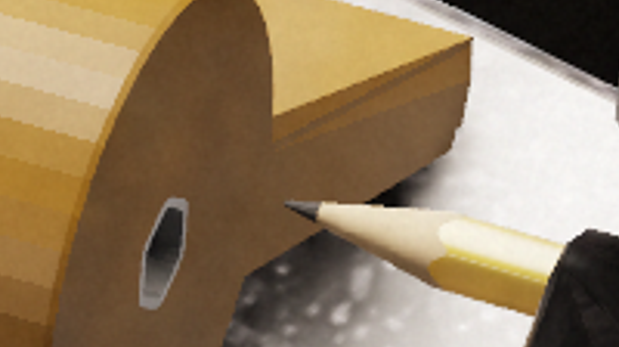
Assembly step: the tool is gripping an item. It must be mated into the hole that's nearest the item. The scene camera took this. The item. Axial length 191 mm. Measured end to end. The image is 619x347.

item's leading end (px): [285, 203]
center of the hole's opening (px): [163, 253]
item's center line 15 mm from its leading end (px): [442, 249]
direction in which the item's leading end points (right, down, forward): [-0.90, -0.26, 0.35]
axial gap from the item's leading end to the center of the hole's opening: 9.6 mm
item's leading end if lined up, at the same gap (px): [263, 281]
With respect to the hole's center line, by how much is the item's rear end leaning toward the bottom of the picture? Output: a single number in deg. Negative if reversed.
+1
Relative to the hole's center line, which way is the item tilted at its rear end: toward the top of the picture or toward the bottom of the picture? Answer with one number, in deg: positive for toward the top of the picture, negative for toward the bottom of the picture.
-1
